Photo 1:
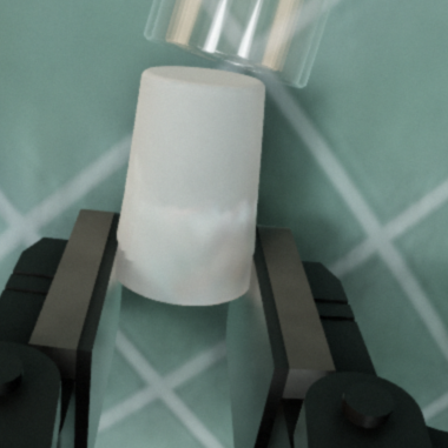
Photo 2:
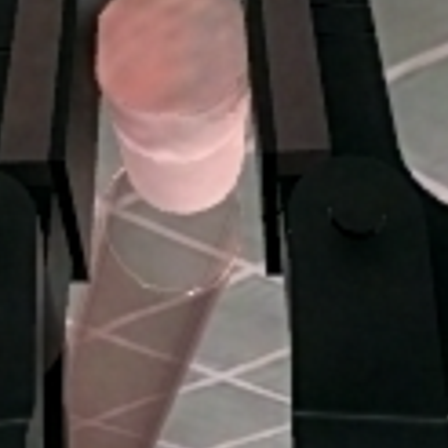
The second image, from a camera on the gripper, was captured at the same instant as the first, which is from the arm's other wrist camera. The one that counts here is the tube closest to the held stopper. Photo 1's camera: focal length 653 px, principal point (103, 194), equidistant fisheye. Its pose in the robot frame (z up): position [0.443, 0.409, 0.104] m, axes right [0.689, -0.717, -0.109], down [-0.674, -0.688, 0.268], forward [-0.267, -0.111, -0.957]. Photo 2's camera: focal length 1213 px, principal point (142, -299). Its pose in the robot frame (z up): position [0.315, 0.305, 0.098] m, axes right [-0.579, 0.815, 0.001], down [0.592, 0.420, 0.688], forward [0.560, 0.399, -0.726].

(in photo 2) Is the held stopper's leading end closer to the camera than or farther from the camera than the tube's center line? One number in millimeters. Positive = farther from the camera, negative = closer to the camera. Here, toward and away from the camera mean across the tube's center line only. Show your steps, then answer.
Photo 2: leading end at (183, 158), tube at (172, 218)
Photo 1: leading end at (204, 74), tube at (224, 60)
Let g be the gap along the axis, d the offset away from photo 2's camera, and s the offset to the right in photo 2
s ≈ -1.0 mm
In photo 2 it looks 7.5 mm out along the axis: 0.42 g + 0.91 d + 0.01 s = 7.5
In photo 1 it looks 2.5 mm out along the axis: 1.0 g - 0.04 d + 0.02 s = 2.5
Solving: g = 2.8 mm, d = 7.0 mm
Final answer: 7.0
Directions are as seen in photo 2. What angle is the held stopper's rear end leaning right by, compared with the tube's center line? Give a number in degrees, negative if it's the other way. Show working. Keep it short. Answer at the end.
Leading end at (183, 158)
20 mm back along its center line: (175, 77)
If it were straight, that would be at (207, 84)
The difference has a component of 33.1 px left
At about 8.09 px/mm, that's 33.1 / 8.09 = 4.1 mm
Its rear end leans asin(4.1 / 20) = 12° that way, so its leading end points right
Final answer: -12
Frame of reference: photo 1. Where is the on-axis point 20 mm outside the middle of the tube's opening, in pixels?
(174, 216)
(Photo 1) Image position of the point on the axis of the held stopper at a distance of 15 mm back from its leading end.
(192, 186)
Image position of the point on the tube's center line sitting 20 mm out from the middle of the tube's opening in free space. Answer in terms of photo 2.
(195, 147)
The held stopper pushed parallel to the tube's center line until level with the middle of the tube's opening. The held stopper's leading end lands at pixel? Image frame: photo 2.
(180, 168)
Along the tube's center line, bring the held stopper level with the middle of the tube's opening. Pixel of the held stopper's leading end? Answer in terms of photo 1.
(210, 53)
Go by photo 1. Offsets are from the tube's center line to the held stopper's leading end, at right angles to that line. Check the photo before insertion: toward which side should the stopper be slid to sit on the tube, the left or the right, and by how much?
The right, 1.8 mm
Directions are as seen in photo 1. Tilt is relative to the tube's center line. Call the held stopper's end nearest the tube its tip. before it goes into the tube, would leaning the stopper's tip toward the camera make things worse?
yes
